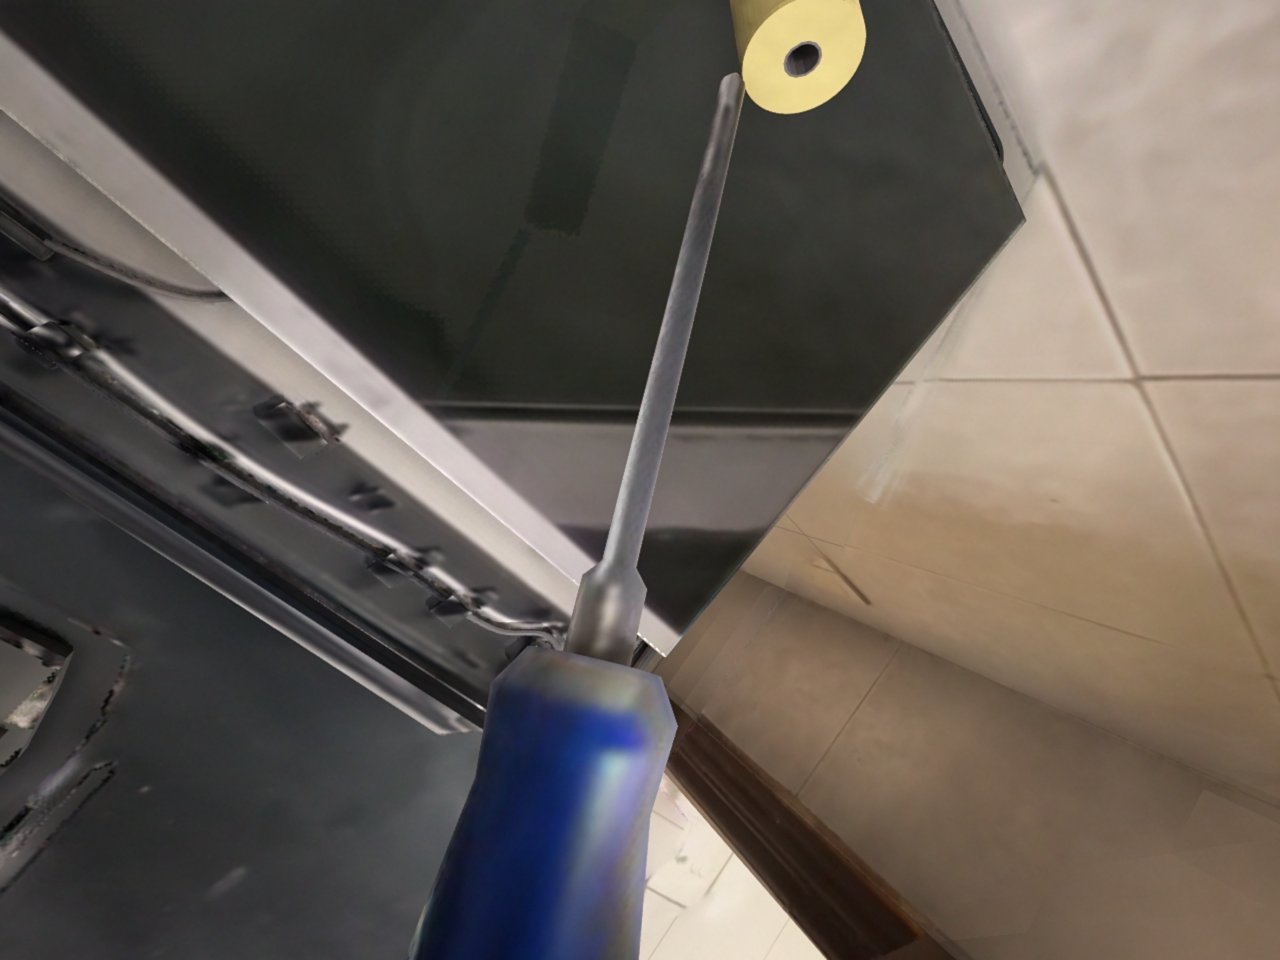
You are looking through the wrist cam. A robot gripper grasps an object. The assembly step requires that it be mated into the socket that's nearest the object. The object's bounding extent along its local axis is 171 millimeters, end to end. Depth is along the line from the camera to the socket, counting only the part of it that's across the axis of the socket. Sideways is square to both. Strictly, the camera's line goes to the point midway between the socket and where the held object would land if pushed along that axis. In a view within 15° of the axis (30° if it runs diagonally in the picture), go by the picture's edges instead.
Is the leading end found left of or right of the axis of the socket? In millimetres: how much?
left, 9.5 mm

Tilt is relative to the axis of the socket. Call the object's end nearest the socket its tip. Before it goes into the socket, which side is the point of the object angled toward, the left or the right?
It's angled toward the right.

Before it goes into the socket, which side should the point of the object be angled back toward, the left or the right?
It should be angled back toward the left.

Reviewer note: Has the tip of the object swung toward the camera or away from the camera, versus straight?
The tip has swung 6° away from the camera.

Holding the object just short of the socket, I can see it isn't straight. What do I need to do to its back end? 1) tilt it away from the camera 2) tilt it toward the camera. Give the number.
1

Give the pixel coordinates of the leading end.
(735, 72)

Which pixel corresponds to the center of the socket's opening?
(802, 59)

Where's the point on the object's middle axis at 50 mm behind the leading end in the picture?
(672, 360)

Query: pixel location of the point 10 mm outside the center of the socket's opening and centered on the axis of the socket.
(812, 110)

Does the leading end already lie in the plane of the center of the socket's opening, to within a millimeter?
yes

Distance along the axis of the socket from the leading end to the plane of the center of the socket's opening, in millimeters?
0.8 mm

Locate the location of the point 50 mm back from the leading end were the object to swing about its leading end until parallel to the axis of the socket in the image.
(780, 370)

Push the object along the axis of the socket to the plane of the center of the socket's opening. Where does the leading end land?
(735, 68)

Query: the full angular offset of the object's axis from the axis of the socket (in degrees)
15°
